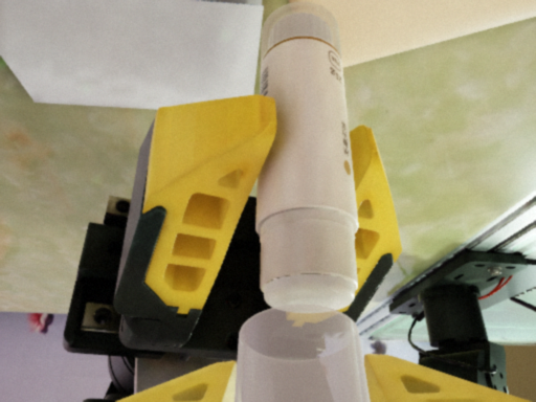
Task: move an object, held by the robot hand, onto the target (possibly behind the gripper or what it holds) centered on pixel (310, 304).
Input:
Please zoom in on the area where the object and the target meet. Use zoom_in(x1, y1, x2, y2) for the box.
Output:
zoom_in(230, 182, 450, 402)
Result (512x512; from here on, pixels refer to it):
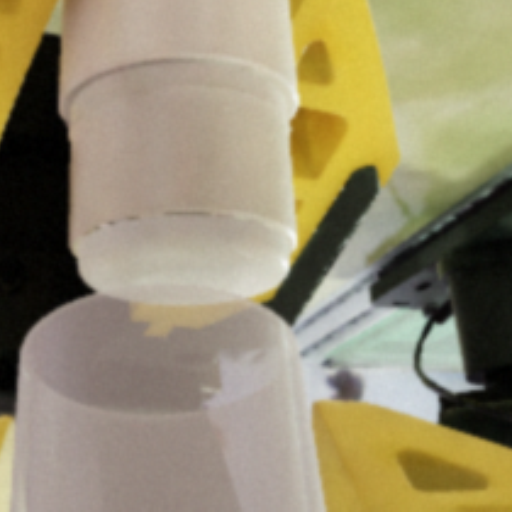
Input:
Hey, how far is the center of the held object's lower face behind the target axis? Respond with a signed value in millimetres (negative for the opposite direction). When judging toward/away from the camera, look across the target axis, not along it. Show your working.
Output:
Leading end at (158, 356), target at (185, 285)
Gap along the axis ≈ 7.2 mm
Pushed straight on, it lands at (155, 278)
Its miss has a component of 7.7 px toward the viewer
Scale that way ≈ 2.95 px/mm
Offset = 7.7 / 2.95 = 2.6 mm
So: -2.6
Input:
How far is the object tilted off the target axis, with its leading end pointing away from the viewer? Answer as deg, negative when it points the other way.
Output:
15
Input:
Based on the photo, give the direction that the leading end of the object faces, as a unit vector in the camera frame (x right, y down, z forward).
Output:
[0.00, -0.71, 0.70]
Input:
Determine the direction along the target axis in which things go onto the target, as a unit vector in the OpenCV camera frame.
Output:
[-0.01, -0.87, 0.49]
